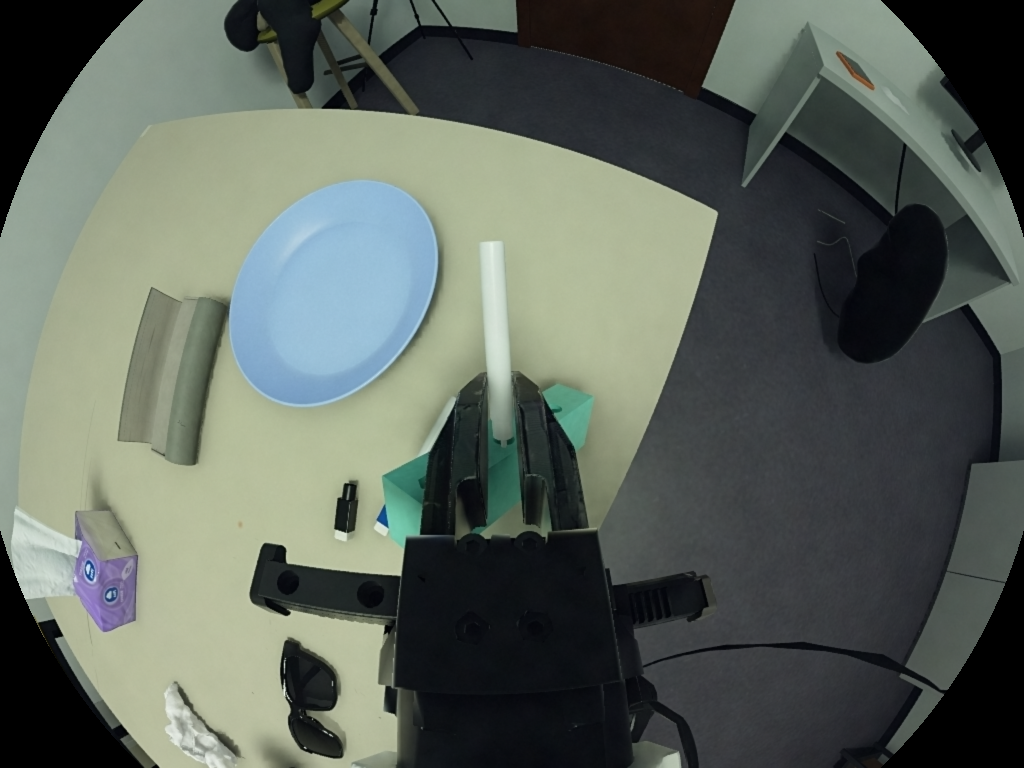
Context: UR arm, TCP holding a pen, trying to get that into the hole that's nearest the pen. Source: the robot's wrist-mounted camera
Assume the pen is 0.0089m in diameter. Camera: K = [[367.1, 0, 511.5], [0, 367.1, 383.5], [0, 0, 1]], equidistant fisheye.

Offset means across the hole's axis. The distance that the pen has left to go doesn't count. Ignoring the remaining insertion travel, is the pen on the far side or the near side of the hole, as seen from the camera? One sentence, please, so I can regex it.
It is on the near side.

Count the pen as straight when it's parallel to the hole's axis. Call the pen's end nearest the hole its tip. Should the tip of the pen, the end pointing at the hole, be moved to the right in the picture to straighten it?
No

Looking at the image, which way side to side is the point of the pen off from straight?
Right
